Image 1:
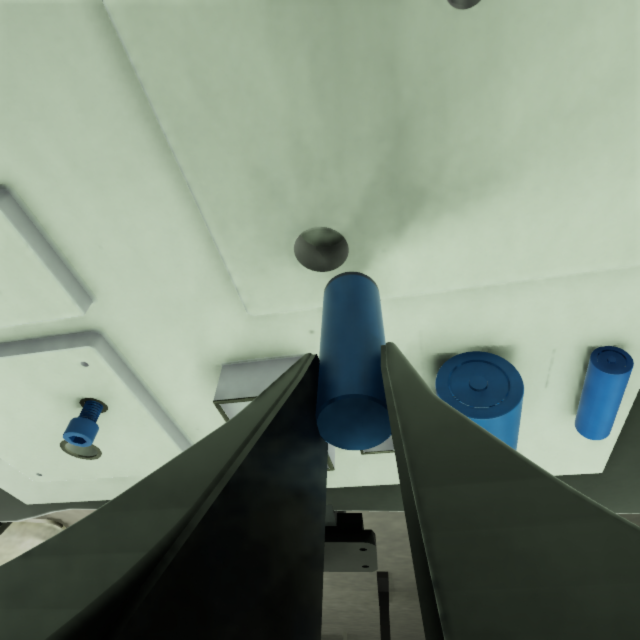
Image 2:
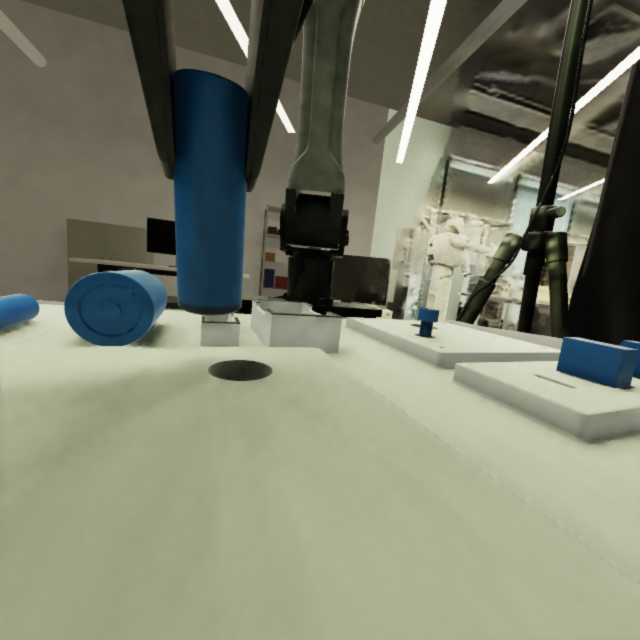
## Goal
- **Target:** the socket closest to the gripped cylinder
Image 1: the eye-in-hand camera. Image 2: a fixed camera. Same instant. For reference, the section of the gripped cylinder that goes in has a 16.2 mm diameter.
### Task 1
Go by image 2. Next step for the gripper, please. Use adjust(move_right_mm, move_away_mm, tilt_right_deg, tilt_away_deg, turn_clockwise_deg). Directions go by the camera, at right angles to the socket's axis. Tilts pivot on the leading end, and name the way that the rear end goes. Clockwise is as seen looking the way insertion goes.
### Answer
adjust(8.8, -5.2, 1, 10, 0)
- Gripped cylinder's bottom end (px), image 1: [351, 295]
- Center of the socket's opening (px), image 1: [321, 250]
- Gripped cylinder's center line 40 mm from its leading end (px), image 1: [352, 391]
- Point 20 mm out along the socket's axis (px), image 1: [317, 293]
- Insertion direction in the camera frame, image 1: [0.05, -0.70, 0.71]
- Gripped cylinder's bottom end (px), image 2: [210, 306]
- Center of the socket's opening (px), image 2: [241, 369]
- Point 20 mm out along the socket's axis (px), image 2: [246, 296]
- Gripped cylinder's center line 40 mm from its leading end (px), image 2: [212, 138]
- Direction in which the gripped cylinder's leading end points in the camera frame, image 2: [-0.13, 0.94, 0.32]
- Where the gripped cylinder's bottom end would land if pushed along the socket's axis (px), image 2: [208, 362]
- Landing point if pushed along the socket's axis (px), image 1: [351, 261]

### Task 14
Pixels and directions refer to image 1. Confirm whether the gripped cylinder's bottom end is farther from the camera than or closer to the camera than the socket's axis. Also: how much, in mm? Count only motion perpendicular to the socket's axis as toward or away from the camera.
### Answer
Farther, 4 mm

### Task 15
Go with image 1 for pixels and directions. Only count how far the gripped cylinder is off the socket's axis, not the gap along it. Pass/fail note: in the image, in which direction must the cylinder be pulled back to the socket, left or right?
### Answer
Left

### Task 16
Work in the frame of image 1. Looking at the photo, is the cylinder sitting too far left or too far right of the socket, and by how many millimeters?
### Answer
Too far right, 10 mm
